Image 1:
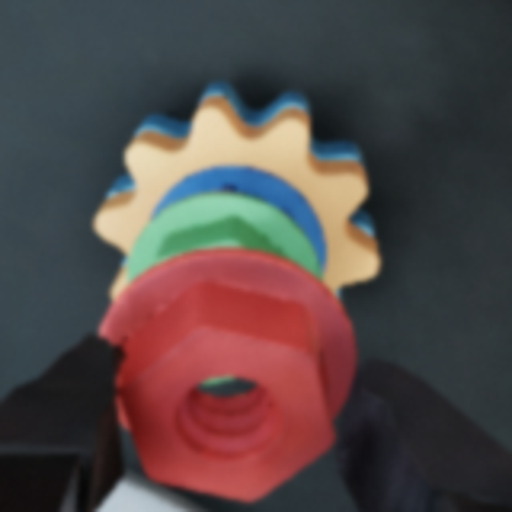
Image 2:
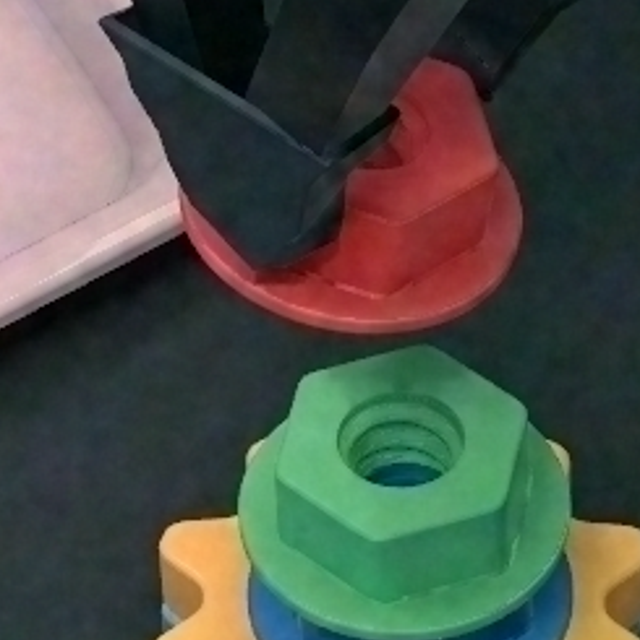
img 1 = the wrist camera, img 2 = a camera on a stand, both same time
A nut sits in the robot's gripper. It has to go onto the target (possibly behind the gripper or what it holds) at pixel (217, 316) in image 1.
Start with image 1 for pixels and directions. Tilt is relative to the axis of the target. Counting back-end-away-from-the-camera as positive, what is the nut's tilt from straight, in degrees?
6.4 degrees
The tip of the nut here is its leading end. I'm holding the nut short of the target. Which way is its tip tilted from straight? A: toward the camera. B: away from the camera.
A
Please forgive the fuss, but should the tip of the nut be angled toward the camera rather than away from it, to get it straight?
No
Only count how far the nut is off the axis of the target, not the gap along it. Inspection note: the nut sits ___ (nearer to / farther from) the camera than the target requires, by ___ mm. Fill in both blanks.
Nearer to, 8.3 mm
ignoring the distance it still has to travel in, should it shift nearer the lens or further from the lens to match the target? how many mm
further from the lens, 8.3 mm
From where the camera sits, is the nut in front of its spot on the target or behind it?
in front
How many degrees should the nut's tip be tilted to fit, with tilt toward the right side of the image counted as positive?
7.9°
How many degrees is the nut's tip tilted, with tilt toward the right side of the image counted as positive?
-7.9°
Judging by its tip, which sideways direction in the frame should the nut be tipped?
Right
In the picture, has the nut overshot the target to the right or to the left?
It has overshot to the right.
